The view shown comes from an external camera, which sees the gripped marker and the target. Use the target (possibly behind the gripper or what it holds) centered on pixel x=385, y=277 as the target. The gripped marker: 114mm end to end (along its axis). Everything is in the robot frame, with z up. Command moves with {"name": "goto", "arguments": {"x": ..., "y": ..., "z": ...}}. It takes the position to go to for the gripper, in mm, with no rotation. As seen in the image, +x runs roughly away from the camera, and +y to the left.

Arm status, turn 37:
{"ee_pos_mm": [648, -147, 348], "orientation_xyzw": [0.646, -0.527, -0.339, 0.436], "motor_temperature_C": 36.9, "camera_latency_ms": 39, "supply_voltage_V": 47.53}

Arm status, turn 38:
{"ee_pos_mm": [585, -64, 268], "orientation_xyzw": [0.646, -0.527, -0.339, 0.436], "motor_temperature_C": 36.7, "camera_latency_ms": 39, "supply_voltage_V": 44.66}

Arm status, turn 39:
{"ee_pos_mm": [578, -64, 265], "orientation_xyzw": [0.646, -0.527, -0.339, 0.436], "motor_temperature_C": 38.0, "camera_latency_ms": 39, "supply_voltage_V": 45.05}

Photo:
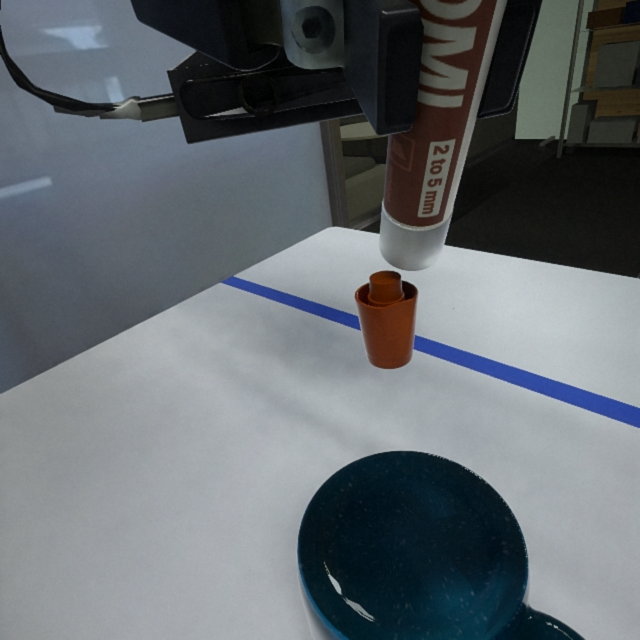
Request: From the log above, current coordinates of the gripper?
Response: [578, -64, 265]

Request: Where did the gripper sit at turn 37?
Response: [648, -147, 348]

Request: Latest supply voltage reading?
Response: 45.05 V

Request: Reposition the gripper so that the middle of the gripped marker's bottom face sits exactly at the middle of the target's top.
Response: {"name": "goto", "arguments": {"x": 575, "y": -56, "z": 258}}
